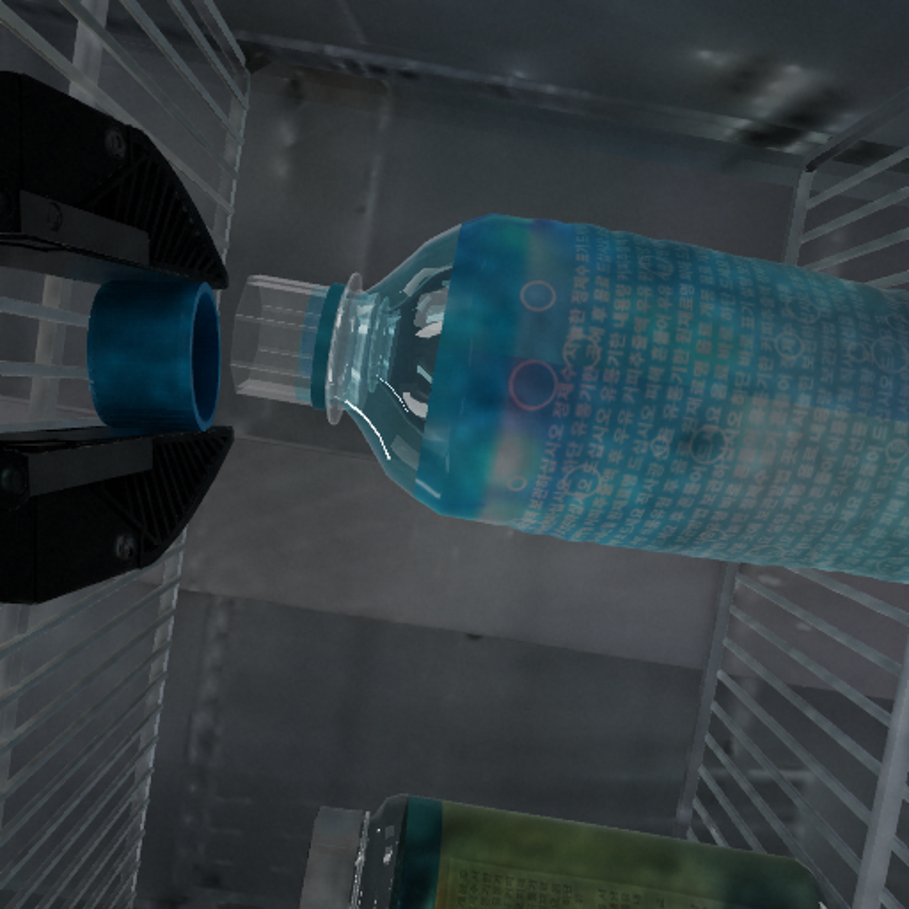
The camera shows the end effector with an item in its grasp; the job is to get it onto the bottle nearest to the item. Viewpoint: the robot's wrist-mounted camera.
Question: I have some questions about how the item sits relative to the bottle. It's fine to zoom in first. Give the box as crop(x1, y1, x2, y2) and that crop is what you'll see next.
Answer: crop(0, 190, 320, 510)
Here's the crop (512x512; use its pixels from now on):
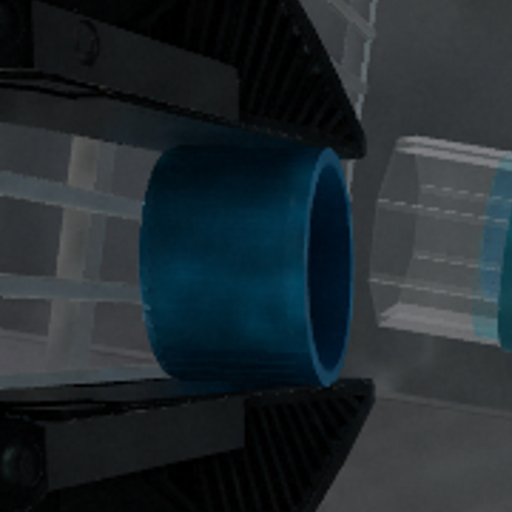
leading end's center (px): (332, 269)

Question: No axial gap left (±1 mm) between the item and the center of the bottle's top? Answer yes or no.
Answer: no
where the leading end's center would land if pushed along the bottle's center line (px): (390, 278)

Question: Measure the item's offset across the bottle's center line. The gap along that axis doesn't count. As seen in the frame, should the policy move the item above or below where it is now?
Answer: Above

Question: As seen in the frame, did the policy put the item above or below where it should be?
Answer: Below
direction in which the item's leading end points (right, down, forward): [1.00, 0.02, 0.10]

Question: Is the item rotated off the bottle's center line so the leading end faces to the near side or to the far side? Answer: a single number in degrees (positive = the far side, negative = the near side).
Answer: 4.6

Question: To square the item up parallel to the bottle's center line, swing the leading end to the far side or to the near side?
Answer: near side

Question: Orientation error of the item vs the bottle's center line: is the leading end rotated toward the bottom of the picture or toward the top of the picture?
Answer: up

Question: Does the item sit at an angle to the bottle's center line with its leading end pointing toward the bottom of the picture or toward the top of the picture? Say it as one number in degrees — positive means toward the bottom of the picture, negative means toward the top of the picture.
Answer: -7.9
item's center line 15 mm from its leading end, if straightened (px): (219, 250)
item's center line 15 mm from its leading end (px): (215, 265)
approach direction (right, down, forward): [0.99, 0.16, 0.03]
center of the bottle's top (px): (396, 229)

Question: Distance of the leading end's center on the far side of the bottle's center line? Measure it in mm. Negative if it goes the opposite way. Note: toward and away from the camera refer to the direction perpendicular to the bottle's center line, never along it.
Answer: 0.5
